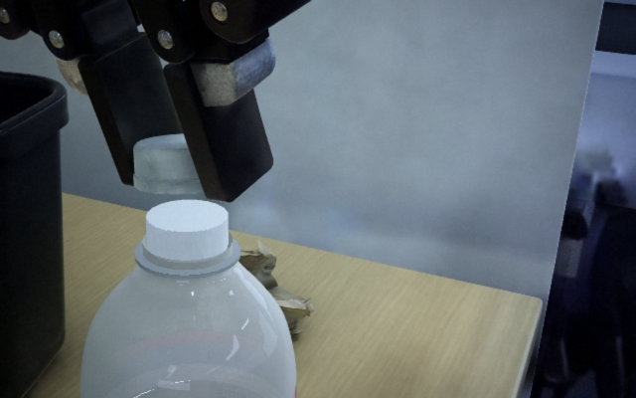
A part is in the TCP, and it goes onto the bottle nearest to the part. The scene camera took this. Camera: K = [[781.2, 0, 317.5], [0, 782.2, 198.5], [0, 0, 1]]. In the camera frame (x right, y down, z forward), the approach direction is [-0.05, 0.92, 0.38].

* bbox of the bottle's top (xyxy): [146, 199, 228, 231]
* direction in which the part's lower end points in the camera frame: [0.02, 0.97, 0.24]
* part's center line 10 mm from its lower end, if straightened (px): (186, 147)
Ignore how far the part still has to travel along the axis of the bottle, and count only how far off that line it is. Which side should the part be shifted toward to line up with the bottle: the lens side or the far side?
the lens side
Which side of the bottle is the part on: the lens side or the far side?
the far side
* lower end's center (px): (187, 182)
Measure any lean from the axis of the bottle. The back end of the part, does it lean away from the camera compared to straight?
Yes
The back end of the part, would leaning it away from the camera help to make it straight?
No
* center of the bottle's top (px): (187, 214)
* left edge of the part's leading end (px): (134, 185)
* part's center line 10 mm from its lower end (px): (185, 146)
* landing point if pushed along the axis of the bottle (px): (187, 212)
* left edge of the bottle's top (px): (145, 215)
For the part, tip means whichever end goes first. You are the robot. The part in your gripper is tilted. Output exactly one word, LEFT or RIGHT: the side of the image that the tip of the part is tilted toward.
RIGHT
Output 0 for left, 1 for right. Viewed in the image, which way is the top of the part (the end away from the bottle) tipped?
0
